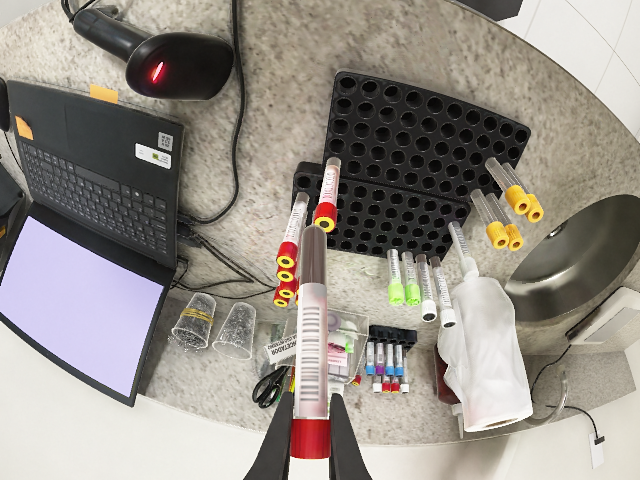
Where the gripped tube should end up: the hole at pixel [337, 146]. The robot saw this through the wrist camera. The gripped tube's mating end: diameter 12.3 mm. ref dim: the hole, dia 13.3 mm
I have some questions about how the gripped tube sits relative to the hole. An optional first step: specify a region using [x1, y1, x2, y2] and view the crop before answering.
[200, 90, 480, 370]
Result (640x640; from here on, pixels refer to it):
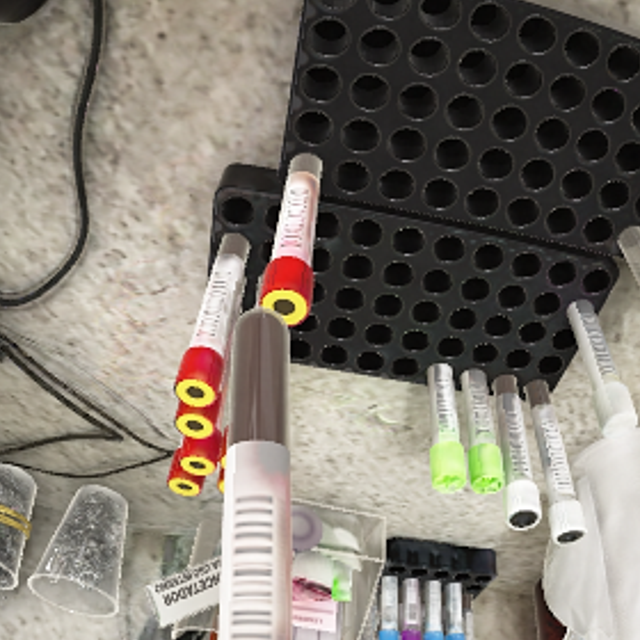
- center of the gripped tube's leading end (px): (261,313)
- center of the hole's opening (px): (313,128)
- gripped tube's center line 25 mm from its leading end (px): (259,409)
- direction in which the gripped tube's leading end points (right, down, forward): [0.01, -0.81, 0.59]
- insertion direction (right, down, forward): [0.11, -0.68, 0.72]
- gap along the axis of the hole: 114.3 mm
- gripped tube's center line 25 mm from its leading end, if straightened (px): (246,395)
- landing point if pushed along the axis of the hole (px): (300,115)
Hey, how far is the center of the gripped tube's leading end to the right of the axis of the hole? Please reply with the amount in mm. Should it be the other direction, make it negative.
-5.8
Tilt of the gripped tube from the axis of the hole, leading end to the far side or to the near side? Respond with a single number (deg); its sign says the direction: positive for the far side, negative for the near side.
-10
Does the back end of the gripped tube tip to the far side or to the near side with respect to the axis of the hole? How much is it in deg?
10° to the far side
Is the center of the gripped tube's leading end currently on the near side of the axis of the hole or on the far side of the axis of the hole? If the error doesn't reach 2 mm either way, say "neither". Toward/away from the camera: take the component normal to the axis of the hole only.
near side
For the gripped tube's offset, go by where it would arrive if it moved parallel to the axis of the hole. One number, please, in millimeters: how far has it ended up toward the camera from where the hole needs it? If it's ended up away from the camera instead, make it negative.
+4.2 mm
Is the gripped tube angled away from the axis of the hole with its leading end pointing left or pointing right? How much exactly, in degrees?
7° left
